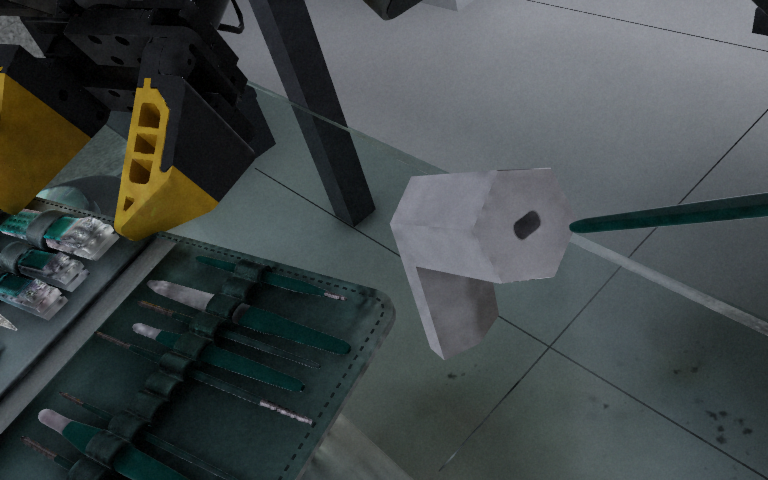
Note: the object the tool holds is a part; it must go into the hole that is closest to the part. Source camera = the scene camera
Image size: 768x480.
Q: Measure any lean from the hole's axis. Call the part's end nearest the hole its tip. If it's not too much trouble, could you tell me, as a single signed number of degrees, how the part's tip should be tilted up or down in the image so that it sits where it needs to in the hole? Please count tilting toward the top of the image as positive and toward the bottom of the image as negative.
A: +8°

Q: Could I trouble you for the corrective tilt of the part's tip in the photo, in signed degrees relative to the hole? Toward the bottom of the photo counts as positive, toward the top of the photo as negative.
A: -8°

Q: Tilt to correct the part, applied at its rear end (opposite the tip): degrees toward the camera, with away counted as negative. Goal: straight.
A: 13°

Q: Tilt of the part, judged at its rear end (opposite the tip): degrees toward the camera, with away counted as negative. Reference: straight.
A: -13°

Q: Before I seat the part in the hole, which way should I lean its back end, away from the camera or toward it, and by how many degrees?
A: Toward the camera, by 13 degrees.
